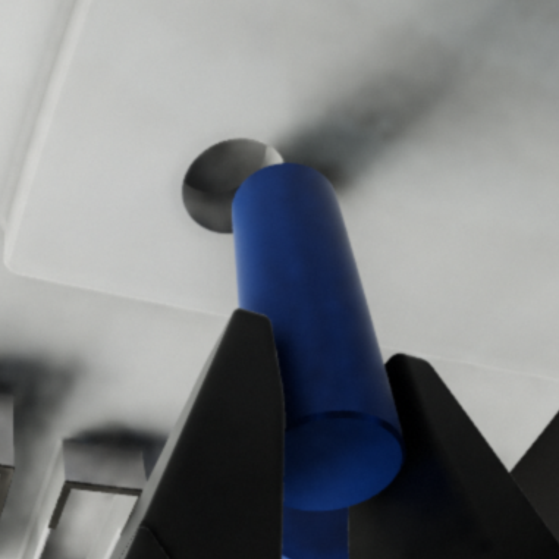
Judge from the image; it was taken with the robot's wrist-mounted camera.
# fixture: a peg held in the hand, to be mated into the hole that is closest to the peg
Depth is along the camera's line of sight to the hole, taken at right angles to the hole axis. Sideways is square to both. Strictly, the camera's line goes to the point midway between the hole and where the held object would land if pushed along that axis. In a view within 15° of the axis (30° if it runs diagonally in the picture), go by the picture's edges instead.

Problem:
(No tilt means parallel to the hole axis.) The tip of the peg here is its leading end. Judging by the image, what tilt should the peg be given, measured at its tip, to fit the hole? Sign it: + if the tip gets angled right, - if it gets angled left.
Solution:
-9.6°
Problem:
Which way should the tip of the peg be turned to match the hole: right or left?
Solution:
Left
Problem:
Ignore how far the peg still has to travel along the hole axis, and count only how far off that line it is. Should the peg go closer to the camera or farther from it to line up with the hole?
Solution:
Closer
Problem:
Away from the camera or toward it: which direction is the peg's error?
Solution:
Away from the camera.
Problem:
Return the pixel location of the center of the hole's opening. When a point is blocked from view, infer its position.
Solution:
(236, 187)
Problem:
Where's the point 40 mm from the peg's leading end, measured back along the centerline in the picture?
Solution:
(318, 400)
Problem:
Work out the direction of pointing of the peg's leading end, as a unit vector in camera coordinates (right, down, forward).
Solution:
[-0.05, -0.61, 0.79]
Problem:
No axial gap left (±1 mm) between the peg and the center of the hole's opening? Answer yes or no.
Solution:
no
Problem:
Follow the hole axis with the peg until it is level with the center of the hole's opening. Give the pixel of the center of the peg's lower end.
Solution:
(273, 187)
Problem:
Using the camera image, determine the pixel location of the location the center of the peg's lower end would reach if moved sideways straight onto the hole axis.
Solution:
(245, 209)
